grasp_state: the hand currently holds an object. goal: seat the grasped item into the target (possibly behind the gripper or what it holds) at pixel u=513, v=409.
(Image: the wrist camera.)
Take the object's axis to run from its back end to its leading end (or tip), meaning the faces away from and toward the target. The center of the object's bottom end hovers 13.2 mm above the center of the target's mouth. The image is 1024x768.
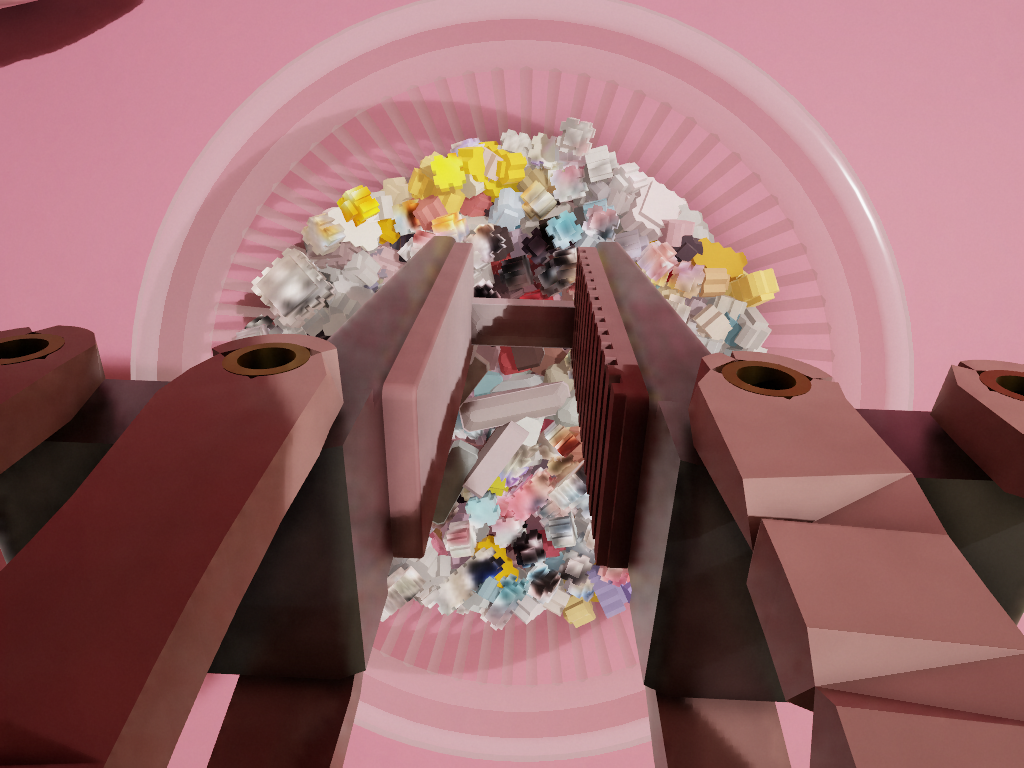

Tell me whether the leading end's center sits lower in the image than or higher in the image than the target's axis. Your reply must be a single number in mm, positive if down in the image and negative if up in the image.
-18.9

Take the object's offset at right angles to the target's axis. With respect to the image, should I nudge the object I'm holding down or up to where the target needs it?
down

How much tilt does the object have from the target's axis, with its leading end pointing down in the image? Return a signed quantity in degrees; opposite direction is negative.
-9.9

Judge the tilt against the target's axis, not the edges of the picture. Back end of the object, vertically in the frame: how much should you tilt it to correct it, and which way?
9.9°, up

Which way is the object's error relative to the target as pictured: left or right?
Right

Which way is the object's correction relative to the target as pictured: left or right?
Left
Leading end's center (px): (522, 319)
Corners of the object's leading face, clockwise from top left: (466, 297), (580, 301), (577, 341), (465, 337)
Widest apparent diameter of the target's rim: 742 px
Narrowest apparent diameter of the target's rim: 726 px
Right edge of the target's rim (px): (891, 412)
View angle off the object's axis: 12.5 degrees
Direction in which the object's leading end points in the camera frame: [0.03, -0.31, 0.95]
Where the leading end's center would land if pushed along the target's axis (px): (523, 316)
